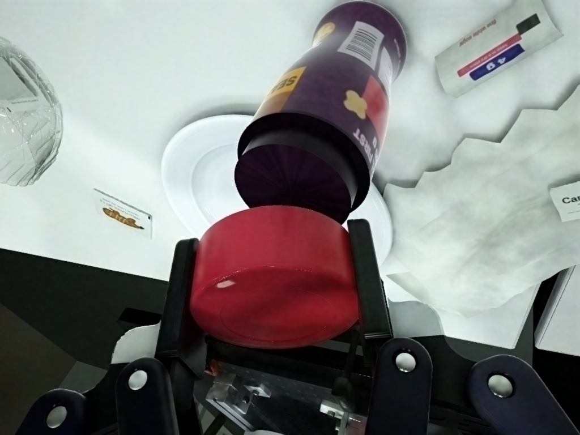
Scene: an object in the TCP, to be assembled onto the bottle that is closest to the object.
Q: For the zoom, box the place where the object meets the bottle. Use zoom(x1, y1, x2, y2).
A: zoom(100, 130, 370, 400)
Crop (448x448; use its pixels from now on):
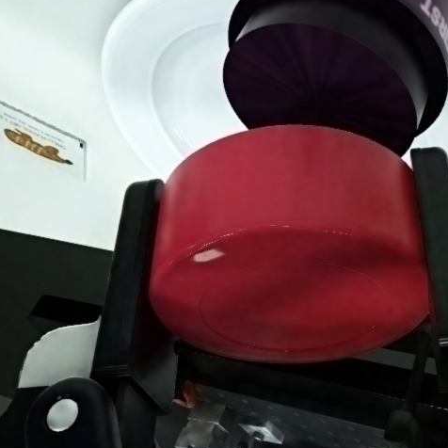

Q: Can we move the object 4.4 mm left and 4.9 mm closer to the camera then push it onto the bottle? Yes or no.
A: No. Tilt the object's back end 20 degrees left and 7 degrees farther from the camera, pivoting on its leading end. Then make that move, and push it straight on.

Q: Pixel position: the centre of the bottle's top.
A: (316, 105)

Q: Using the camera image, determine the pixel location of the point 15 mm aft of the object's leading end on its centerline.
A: (294, 281)

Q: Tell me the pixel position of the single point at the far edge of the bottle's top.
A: (292, 161)

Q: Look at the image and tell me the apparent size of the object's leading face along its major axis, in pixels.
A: 261

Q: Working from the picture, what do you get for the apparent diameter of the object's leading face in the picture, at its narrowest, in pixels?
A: 154

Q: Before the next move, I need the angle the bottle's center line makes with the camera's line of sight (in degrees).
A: 49

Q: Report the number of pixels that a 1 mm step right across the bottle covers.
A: 4.9

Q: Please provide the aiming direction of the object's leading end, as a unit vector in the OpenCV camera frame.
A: [-0.03, -0.75, 0.66]

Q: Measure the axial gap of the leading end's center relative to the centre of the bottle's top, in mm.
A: 22.5

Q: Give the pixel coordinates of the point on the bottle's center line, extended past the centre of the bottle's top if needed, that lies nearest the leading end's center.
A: (277, 189)

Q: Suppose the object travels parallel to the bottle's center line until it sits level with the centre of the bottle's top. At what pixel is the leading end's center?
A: (329, 128)

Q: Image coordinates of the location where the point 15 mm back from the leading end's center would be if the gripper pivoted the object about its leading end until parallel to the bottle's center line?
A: (263, 277)
